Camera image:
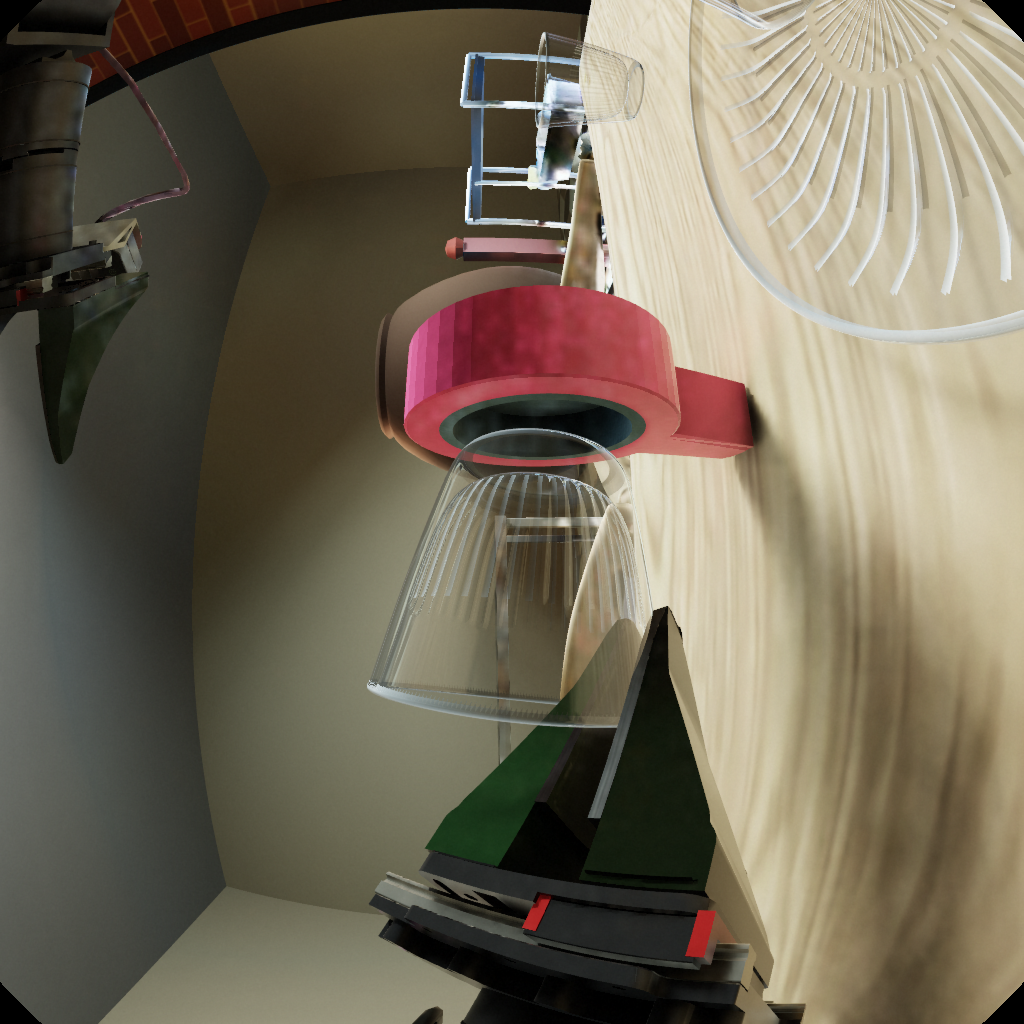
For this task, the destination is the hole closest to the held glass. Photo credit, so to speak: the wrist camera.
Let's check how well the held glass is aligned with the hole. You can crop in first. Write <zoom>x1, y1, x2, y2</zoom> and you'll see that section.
<zoom>230, 280, 720, 770</zoom>
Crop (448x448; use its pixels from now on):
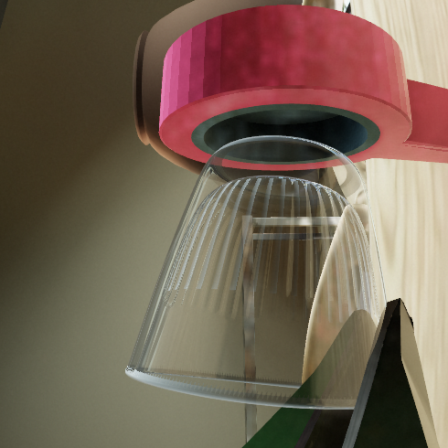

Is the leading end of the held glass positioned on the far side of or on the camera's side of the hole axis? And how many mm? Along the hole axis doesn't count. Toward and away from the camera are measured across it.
camera's side, 13 mm

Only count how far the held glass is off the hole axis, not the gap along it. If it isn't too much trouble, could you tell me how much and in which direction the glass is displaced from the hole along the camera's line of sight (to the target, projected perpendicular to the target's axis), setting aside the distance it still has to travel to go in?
13 mm toward the camera

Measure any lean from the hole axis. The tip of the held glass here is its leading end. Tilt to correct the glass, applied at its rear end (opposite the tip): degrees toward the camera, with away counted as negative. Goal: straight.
-10.8°

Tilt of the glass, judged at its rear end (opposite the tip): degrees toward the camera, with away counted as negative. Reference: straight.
10.8°

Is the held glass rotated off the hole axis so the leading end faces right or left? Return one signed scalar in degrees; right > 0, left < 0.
5.9

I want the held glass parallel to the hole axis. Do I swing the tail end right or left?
right

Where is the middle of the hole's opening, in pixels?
[285, 140]

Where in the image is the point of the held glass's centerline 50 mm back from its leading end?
[270, 307]

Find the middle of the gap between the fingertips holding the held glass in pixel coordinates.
[393, 334]

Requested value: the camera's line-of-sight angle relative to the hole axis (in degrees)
71.8°

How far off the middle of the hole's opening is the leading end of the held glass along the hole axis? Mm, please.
16 mm

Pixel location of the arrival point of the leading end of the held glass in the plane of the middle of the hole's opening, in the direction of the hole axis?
[283, 129]
